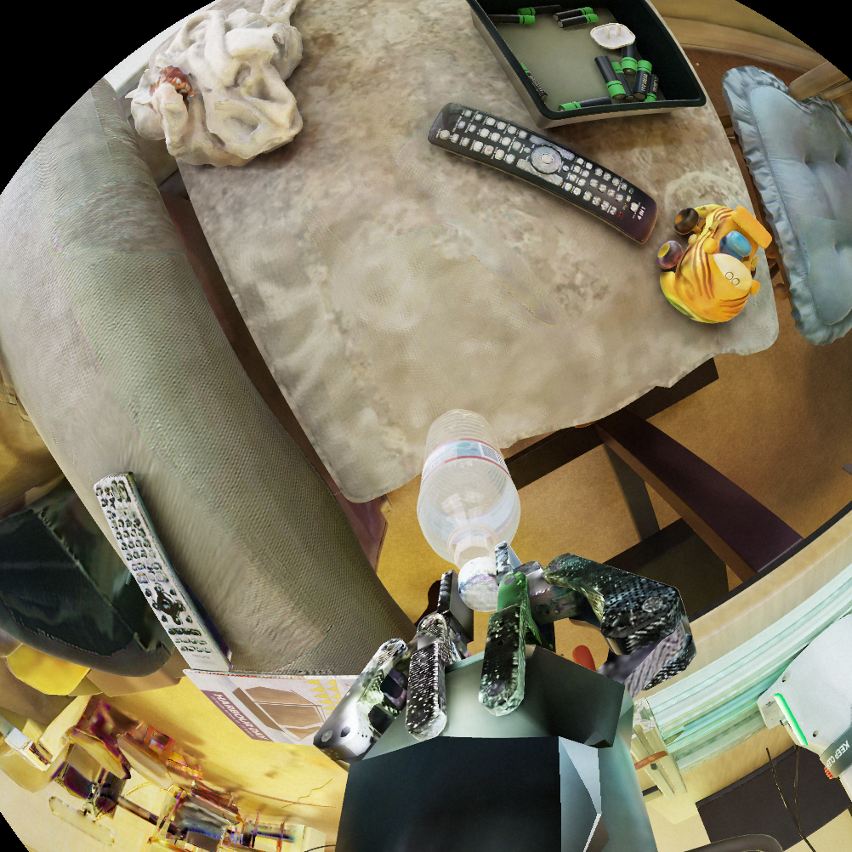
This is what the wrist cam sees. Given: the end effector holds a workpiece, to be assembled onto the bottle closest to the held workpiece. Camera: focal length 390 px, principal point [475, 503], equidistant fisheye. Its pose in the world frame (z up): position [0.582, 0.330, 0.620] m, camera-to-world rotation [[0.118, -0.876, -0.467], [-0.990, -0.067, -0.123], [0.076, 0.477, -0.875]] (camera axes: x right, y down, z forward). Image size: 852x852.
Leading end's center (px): [485, 579]
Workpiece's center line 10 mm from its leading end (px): [486, 591]
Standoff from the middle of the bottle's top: 1.18 cm
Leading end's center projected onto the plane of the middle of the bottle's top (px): [483, 564]
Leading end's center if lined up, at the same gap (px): [477, 574]
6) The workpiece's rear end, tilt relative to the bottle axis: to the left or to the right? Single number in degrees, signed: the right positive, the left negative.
-2.4
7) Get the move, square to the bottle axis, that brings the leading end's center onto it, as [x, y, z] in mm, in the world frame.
[2.9, 4.4, 0.0]
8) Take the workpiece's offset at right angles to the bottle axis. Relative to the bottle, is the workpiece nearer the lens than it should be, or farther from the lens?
Farther
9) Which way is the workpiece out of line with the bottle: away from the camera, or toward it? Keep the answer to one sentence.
It is out of line away from the camera.
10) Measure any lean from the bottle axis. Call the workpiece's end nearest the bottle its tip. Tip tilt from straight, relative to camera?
5.7° away from the camera.
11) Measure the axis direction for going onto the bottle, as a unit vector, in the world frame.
[0.00, 0.00, -1.00]
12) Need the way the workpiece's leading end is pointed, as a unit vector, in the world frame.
[-0.09, -0.06, -0.99]
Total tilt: 6.1°
